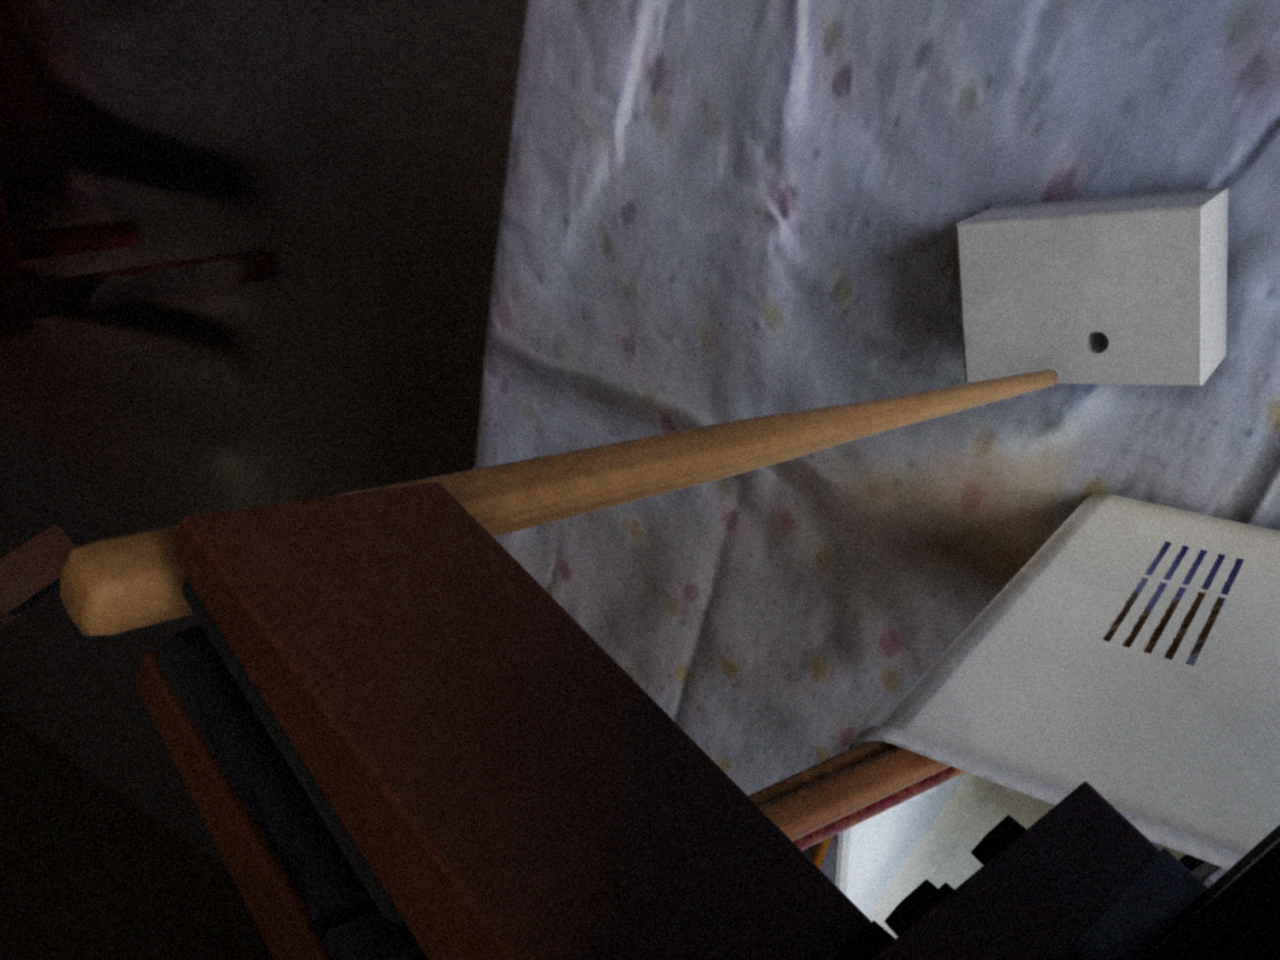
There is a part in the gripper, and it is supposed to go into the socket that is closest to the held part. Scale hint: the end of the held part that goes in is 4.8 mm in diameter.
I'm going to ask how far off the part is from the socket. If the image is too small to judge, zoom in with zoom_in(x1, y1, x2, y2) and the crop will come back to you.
zoom_in(1000, 310, 1120, 430)
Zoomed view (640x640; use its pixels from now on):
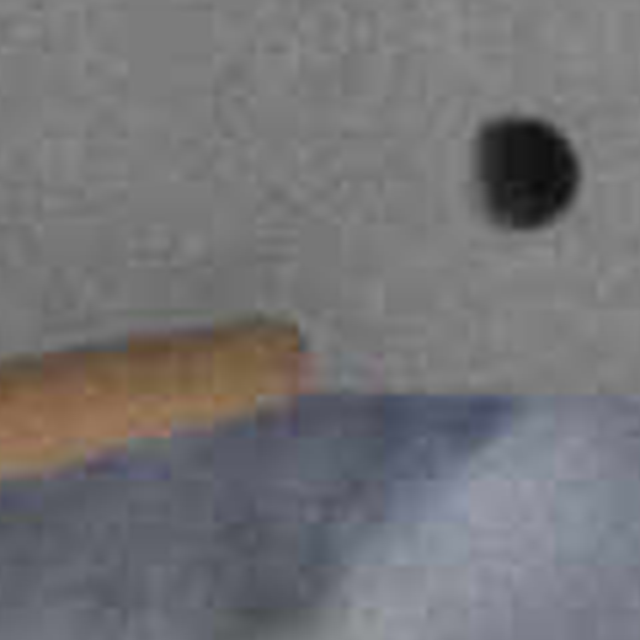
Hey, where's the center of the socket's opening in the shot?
(517, 174)
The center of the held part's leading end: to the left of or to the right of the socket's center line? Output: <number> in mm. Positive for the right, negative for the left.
-2.3
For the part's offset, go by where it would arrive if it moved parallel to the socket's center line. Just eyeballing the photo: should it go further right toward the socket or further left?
It should go further right.
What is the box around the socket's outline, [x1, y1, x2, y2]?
[458, 118, 578, 230]
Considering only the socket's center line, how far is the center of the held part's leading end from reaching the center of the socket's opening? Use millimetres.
32.8 mm
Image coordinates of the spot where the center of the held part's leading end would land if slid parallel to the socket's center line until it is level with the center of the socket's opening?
(466, 195)
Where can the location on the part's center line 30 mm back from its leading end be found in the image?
(46, 410)
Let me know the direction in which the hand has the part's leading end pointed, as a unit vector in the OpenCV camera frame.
[0.62, -0.15, 0.77]
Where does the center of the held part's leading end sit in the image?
(273, 360)
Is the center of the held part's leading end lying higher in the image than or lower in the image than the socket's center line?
Lower
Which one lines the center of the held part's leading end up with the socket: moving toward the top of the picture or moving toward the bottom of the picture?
Up
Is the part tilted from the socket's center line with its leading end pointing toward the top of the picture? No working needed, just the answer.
No
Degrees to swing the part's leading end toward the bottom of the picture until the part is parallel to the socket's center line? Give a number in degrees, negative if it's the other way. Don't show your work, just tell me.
-10
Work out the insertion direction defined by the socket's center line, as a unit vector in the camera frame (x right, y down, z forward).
[0.58, -0.33, 0.74]
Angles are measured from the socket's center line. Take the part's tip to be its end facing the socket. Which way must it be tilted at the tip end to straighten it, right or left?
left
